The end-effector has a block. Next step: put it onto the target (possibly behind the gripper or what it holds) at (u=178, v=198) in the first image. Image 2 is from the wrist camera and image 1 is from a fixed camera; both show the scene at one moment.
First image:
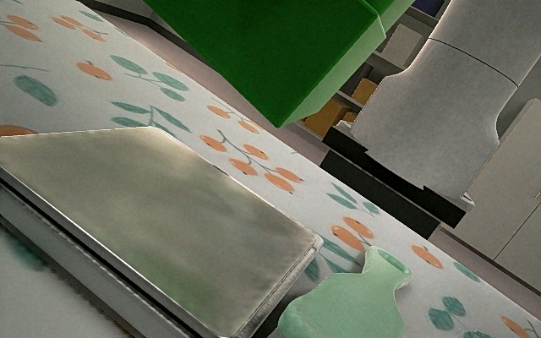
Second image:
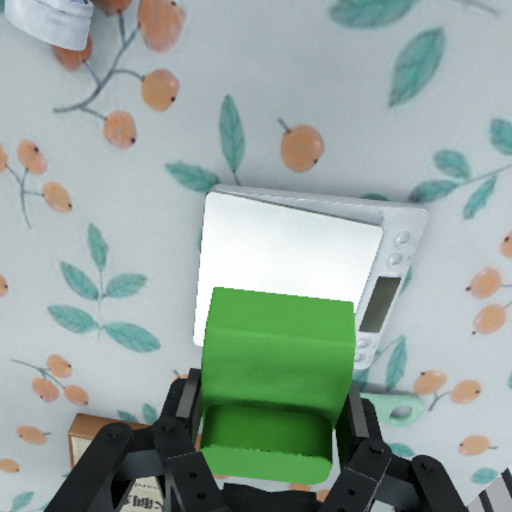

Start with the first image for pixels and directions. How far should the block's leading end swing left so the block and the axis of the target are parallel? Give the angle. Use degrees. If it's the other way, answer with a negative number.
-11
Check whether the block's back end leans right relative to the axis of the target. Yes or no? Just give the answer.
yes
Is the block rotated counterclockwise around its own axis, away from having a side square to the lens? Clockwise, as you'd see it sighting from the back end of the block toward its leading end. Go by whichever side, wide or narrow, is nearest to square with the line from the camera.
no
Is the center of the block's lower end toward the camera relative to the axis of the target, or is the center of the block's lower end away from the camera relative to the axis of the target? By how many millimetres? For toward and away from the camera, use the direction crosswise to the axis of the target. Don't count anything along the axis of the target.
0.5 mm away
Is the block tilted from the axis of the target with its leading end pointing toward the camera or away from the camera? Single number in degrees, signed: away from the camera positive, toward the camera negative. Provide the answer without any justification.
5
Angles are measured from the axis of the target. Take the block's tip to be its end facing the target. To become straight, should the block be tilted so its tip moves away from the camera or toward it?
It should be tilted so its tip moves toward the camera.
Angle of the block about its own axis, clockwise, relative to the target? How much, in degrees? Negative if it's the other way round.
-4
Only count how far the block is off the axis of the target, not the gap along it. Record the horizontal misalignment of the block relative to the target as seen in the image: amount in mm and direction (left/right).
4.7 mm left
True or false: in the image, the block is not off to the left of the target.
False
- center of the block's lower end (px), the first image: (235, 56)
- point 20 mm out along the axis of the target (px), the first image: (200, 154)
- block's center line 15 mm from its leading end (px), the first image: (263, 21)
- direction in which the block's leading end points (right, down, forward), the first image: [-0.64, 0.69, 0.33]
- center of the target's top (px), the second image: (279, 291)
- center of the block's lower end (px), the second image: (276, 341)
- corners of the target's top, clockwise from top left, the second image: (204, 189), (388, 222), (336, 370), (191, 346)
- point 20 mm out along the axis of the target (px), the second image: (278, 309)
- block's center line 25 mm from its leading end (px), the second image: (272, 381)
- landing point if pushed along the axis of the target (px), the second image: (278, 284)
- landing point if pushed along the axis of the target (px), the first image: (167, 192)
